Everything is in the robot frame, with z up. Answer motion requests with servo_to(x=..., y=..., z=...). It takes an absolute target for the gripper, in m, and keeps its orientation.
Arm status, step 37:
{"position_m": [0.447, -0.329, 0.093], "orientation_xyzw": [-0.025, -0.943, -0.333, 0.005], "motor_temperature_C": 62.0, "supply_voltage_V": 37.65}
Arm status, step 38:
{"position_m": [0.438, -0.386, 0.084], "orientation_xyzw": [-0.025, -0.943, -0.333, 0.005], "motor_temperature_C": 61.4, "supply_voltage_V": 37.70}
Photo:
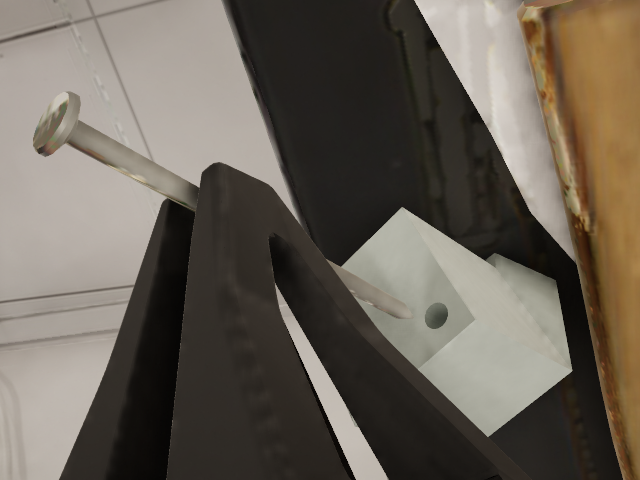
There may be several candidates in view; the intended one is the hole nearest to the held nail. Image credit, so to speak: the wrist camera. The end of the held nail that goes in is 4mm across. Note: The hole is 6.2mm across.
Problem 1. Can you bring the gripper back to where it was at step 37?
servo_to(x=0.447, y=-0.329, z=0.093)
